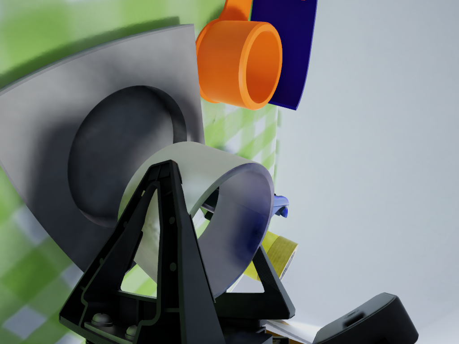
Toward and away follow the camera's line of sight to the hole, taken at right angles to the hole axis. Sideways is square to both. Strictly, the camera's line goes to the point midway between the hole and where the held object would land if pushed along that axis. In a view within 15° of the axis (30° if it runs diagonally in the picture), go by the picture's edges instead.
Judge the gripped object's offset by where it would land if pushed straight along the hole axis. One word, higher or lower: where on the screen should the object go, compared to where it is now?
higher
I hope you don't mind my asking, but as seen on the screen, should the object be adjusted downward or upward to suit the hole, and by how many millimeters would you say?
Upward, 12 mm
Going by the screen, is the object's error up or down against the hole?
The error is down on the screen.
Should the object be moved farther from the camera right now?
No
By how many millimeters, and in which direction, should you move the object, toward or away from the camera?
27 mm toward the camera
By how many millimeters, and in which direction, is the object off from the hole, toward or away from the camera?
27 mm away from the camera
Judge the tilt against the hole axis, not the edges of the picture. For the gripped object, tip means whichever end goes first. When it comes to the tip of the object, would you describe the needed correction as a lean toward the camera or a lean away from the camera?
Toward
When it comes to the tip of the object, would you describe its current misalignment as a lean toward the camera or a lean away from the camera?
Away
